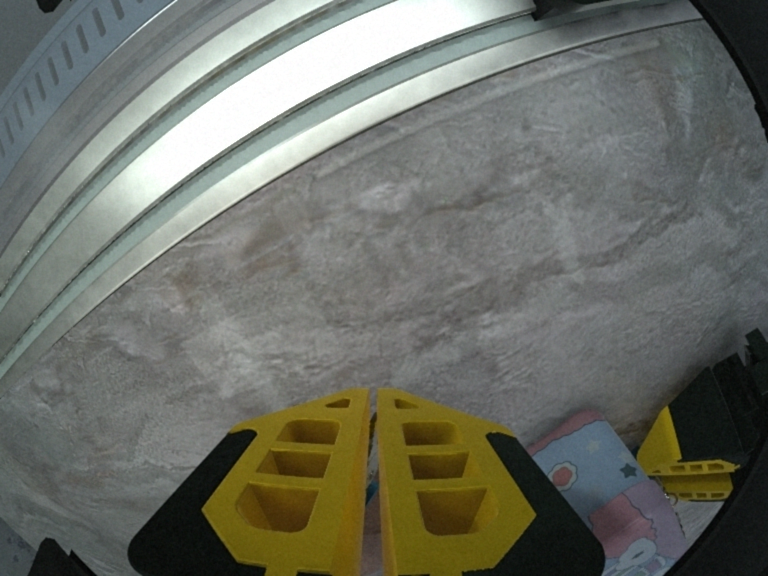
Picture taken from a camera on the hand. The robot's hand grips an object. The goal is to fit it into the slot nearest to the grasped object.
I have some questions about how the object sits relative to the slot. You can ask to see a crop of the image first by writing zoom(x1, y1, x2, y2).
zoom(260, 370, 450, 560)
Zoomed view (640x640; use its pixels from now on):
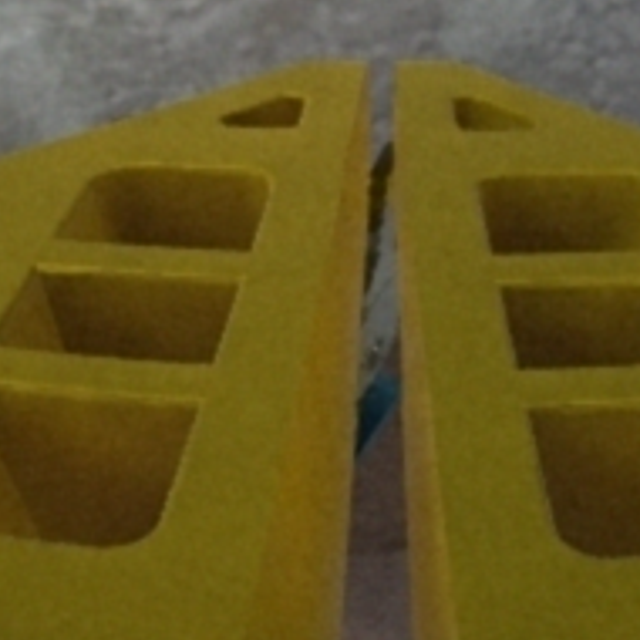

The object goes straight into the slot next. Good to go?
Not yet. Move the object 3 mm further from the camera. Then push it straight in.

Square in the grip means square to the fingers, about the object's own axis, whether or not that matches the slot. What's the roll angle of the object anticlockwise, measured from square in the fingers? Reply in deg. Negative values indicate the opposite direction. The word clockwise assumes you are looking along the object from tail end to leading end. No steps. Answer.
-25
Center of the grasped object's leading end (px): x=360, y=381
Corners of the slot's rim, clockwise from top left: x=366, y=381, x=398, y=395, x=328, y=499, x=294, y=483
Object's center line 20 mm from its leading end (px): x=379, y=244
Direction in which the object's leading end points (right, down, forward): [-0.11, 0.92, 0.37]
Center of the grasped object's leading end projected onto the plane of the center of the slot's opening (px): x=346, y=460
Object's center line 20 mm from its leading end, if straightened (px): x=383, y=241
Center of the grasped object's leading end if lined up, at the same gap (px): x=361, y=358
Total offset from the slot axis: 3 mm
